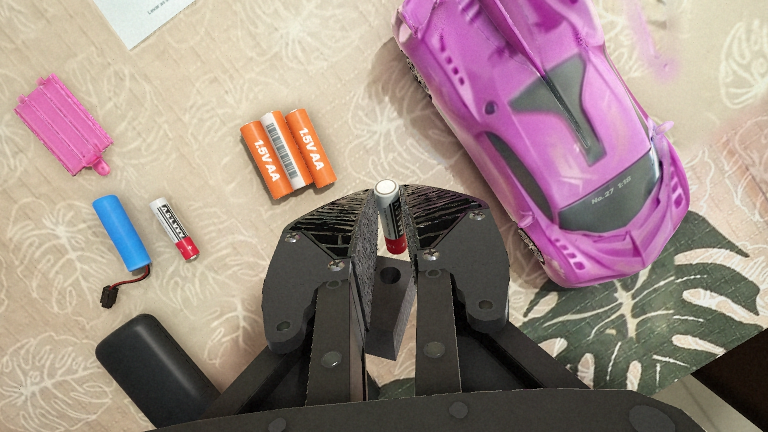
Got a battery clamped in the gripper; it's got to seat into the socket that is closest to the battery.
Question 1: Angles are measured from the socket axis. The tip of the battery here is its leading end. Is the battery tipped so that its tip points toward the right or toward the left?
Its tip points toward the right.

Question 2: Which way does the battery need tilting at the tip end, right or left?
Left

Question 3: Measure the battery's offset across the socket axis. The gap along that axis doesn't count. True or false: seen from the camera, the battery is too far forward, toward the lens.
True

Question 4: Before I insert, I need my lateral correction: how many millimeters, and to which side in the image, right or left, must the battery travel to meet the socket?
5.0 mm, left

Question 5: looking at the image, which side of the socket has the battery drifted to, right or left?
right

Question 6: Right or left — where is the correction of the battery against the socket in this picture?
Left

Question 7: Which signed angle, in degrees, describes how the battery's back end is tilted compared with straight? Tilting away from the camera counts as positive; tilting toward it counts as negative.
-5°
